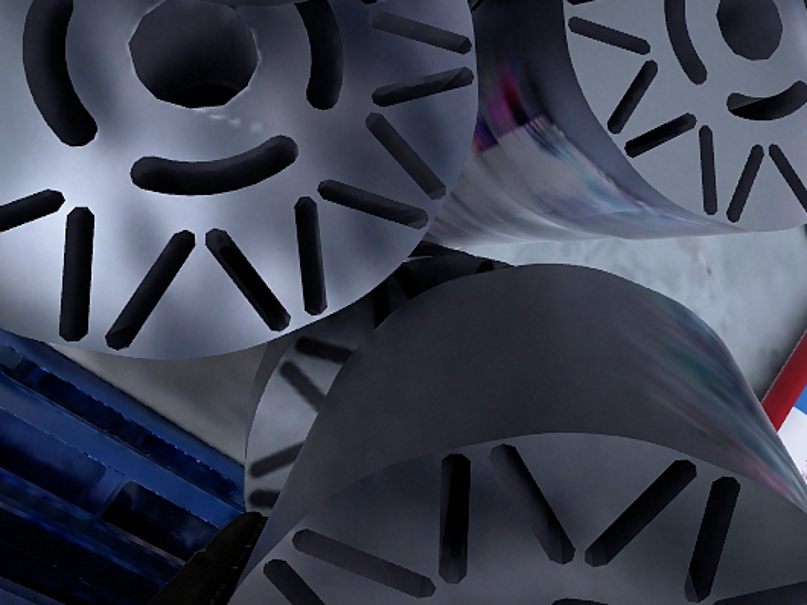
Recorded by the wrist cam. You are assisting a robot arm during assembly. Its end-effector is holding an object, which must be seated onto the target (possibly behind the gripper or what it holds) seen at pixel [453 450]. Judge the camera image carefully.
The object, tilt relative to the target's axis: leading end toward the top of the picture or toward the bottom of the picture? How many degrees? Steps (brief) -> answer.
Leading end at [540, 472]
20 mm back along its center line: [545, 573]
If it were straight, that would be at [597, 512]
The difference has a component of 61.6 px toward the bottom of the picture
At about 7.76 px/mm, that's 61.6 / 7.76 = 7.9 mm
Its tail end leans asin(7.9 / 20) = 23° that way, so its leading end points toward the top of the picture
Answer: Up, 23°

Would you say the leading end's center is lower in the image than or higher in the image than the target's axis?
Higher

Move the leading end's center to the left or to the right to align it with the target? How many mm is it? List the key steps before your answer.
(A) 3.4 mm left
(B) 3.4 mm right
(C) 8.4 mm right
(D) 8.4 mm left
Leading end at [540, 472], target at [453, 450]
Gap along the axis ≈ 23.0 mm
Pushed straight on, it lands at [495, 440]
Its miss has a component of 41.6 px to the right
Scale that way ≈ 4.94 px/mm
Offset = 41.6 / 4.94 = 8.4 mm
Answer: D

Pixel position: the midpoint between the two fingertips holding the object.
[544, 537]
